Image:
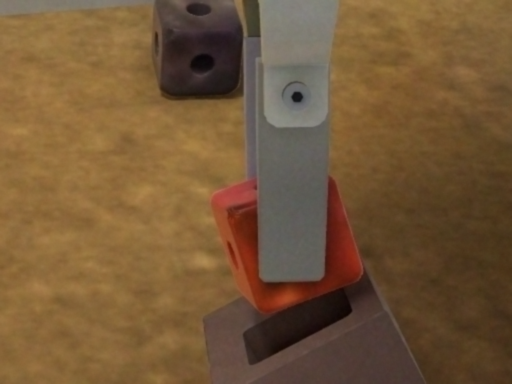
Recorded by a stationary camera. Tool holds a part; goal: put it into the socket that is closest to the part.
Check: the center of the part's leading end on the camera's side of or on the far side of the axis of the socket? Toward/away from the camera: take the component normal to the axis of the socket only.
Far side
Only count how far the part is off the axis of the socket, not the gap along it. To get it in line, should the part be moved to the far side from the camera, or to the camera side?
To the camera side, 2 mm.
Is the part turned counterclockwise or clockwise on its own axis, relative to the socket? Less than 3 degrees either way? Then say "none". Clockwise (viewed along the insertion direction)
Counterclockwise
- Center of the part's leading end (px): [302, 287]
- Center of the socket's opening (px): [296, 322]
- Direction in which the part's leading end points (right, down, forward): [0.30, 0.93, 0.22]
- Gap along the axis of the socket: 8 mm
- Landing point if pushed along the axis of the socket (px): [314, 310]
